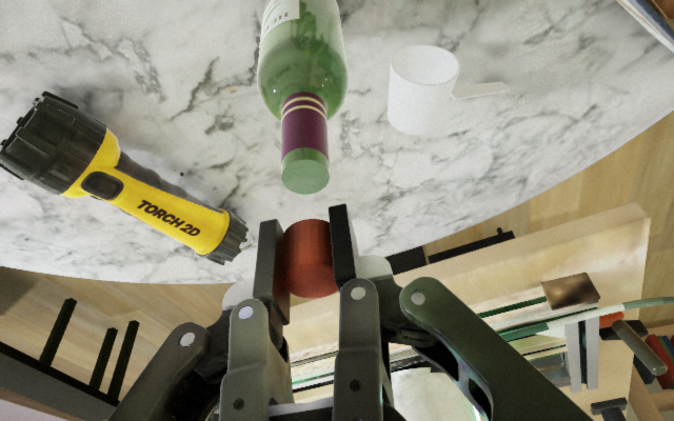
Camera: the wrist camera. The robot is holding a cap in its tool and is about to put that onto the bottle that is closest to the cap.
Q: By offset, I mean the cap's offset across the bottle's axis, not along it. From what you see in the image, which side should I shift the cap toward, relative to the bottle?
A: The left

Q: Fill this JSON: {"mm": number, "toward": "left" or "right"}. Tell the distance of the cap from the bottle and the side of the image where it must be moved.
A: {"mm": 2, "toward": "left"}

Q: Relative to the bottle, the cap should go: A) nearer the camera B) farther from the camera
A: A

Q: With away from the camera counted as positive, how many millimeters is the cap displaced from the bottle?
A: 12 mm

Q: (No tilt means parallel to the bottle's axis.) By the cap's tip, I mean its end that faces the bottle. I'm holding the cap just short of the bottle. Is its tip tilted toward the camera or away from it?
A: Away from the camera.
